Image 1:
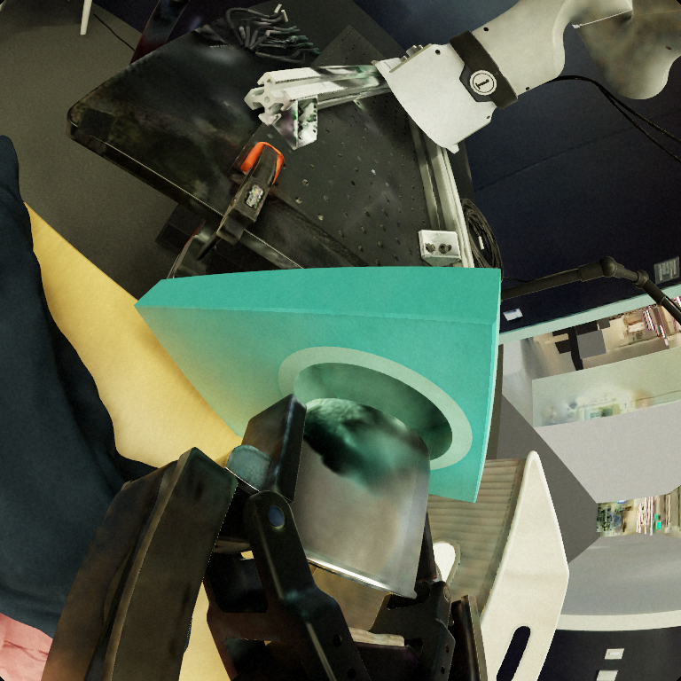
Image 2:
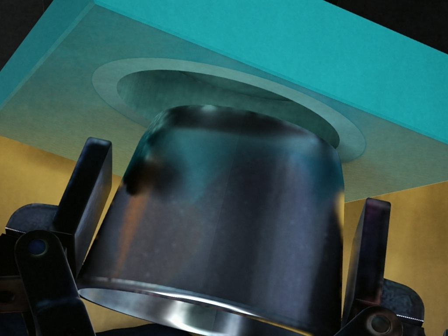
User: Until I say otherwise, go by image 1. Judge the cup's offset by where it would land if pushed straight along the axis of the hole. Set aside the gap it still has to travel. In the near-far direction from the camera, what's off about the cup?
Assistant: It's too far from the camera.
